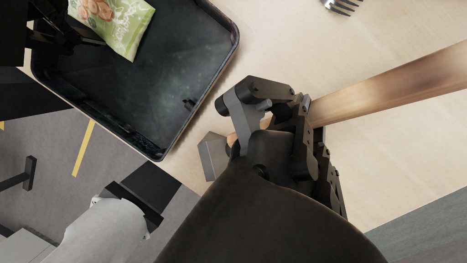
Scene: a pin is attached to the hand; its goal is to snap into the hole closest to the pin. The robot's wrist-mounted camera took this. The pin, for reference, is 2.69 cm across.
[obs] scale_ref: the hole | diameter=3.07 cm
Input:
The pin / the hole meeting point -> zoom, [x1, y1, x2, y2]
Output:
[180, 80, 280, 180]
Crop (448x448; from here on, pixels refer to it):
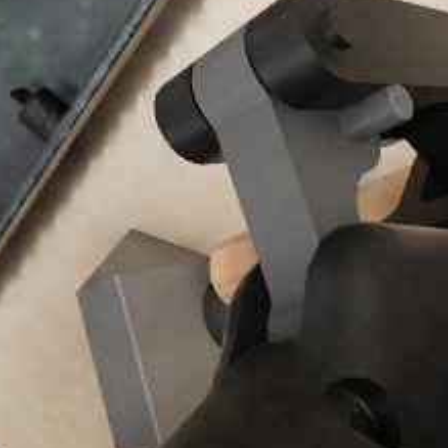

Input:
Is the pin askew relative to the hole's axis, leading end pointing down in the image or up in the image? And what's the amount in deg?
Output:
up, 2°

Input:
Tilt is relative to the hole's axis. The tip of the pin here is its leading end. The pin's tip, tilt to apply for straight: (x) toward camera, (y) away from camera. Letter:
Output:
x

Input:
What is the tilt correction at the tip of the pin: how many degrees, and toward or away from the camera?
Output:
4° toward the camera

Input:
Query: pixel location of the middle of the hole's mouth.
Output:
[234, 314]

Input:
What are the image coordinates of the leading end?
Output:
[236, 275]

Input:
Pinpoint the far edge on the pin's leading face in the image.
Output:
[260, 267]

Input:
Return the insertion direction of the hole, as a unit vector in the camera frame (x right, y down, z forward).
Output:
[-0.67, 0.30, 0.67]

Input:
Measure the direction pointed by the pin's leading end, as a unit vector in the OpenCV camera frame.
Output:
[-0.64, 0.26, 0.72]

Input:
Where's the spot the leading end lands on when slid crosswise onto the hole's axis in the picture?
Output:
[252, 307]

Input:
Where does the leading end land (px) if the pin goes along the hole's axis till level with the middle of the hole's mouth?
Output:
[217, 282]
